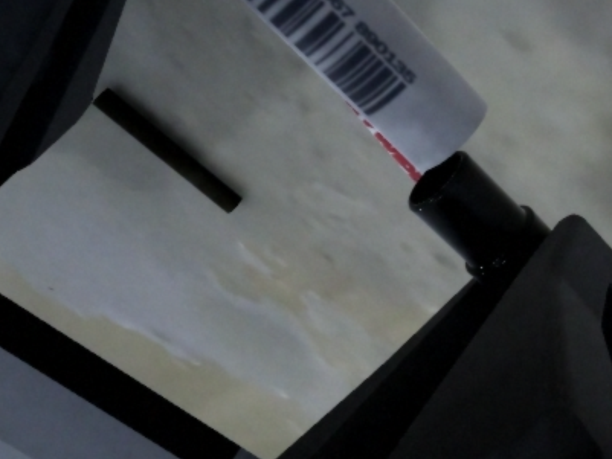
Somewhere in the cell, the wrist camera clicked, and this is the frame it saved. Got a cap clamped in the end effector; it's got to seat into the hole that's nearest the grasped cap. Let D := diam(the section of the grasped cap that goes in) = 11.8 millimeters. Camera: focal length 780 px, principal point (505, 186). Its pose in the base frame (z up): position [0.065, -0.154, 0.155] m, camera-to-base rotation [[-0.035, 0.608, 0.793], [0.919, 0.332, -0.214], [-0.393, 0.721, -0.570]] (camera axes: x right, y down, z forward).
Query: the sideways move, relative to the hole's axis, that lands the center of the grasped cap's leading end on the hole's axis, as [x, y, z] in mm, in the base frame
[-2.8, 2.6, -4.8]

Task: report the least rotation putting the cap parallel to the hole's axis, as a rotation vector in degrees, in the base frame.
[0, 0, 0]

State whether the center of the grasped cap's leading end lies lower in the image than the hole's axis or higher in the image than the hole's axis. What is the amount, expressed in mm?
6.1 mm lower

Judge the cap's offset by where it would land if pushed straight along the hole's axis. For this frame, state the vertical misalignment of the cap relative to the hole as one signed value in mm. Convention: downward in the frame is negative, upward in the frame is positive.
-6.1 mm
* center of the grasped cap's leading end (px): (435, 177)
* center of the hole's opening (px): (452, 135)
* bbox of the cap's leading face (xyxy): [405, 148, 465, 208]
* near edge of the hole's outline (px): (462, 143)
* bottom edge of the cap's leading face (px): (406, 206)
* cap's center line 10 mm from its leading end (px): (480, 221)
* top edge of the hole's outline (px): (481, 105)
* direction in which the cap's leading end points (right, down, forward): [-0.65, -0.66, -0.39]
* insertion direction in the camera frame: [-0.65, -0.66, -0.38]
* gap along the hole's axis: 2.9 mm
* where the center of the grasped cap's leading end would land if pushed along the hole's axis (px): (421, 164)
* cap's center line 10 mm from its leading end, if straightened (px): (480, 221)
